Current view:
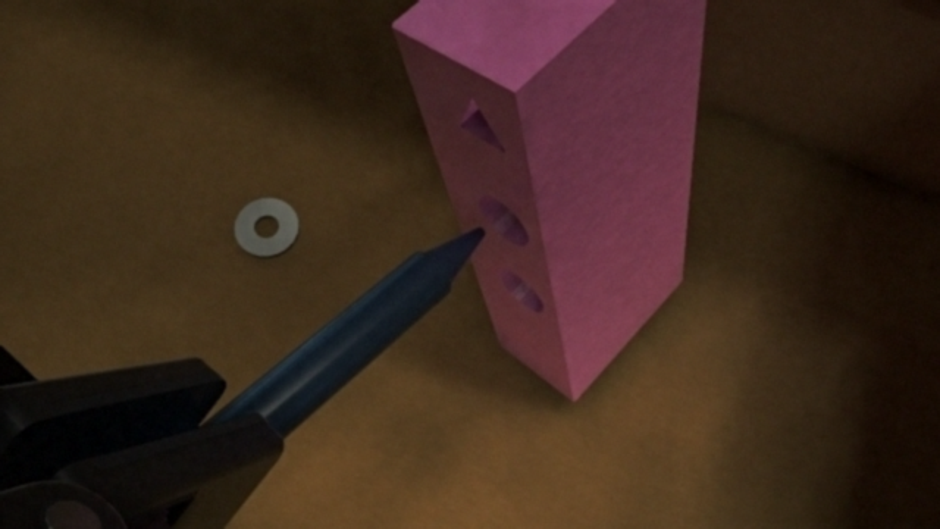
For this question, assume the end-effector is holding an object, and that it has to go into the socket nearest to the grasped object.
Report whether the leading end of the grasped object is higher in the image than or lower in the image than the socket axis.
higher
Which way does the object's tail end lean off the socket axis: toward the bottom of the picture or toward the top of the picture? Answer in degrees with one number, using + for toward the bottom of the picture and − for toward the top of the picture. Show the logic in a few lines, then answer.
Leading end at x=482, y=230
50 mm back along its center line: x=278, y=403
If it were straight, that would be at x=285, y=421
The difference has a component of 17.6 px toward the top of the picture
At about 6.04 px/mm, that's 17.6 / 6.04 = 2.9 mm
Its tail end leans asin(2.9 / 50) = 3° that way, so its leading end points toward the bottom of the picture
=> -3
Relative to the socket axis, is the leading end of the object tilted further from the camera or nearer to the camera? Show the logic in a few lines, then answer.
If it were straight, the object would be seen about 71° from end-on
It's seen about 58° from end-on
Its tail end leans 71 - 58 = 13° nearer to the camera, so its leading end points further from the camera
=> further
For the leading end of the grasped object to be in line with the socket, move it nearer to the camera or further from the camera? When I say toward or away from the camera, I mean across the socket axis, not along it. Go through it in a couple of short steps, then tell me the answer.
Leading end at x=482, y=230, socket at x=503, y=221
Gap along the axis ≈ 2.9 mm
Pushed straight in, it lands at x=492, y=220
Its miss has a component of 7.6 px further from the camera
Scale that way ≈ 1.85 px/mm
Offset = 7.6 / 1.85 = 4.1 mm
=> nearer
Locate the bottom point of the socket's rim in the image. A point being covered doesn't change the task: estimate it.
x=527, y=245
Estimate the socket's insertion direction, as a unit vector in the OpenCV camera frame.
[0.68, -0.67, 0.29]
